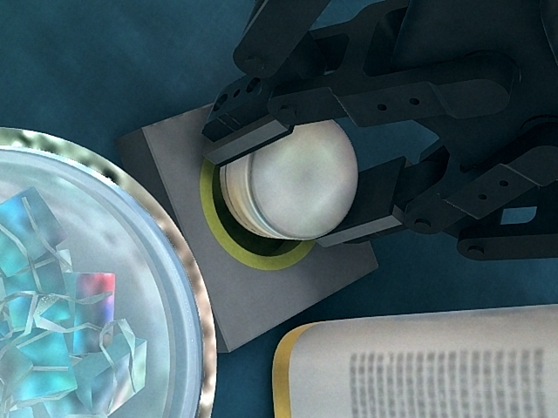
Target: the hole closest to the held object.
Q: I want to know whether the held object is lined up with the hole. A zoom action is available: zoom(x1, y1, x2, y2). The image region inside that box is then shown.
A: zoom(110, 80, 430, 400)
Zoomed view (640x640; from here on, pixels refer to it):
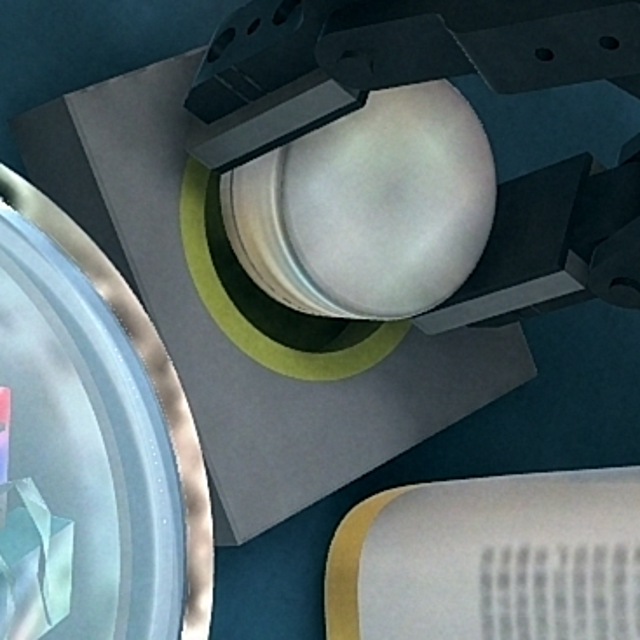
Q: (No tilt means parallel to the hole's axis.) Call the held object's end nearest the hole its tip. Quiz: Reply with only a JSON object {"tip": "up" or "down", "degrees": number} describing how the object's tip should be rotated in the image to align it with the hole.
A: {"tip": "down", "degrees": 8}
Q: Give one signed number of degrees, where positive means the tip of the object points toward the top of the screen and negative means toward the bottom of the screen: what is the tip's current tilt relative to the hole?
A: 8
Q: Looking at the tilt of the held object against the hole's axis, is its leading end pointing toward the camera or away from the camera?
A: Away
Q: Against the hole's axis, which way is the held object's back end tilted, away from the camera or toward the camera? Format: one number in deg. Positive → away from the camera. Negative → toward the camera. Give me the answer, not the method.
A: -8
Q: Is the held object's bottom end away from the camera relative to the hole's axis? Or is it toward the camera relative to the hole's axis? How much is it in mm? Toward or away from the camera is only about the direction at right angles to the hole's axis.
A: 2.2 mm away
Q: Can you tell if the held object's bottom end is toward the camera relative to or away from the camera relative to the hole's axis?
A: Away
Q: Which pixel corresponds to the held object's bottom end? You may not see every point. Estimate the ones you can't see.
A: [331, 190]
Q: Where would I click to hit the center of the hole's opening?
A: [312, 226]
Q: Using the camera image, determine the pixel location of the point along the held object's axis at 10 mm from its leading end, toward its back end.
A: [363, 190]
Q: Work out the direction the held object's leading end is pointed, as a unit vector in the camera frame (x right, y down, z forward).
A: [-0.52, -0.03, 0.86]
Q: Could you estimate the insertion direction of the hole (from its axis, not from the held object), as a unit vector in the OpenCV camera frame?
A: [-0.59, 0.14, 0.79]
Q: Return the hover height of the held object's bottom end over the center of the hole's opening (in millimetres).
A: 4.6
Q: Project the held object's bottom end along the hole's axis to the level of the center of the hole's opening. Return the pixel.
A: [314, 194]
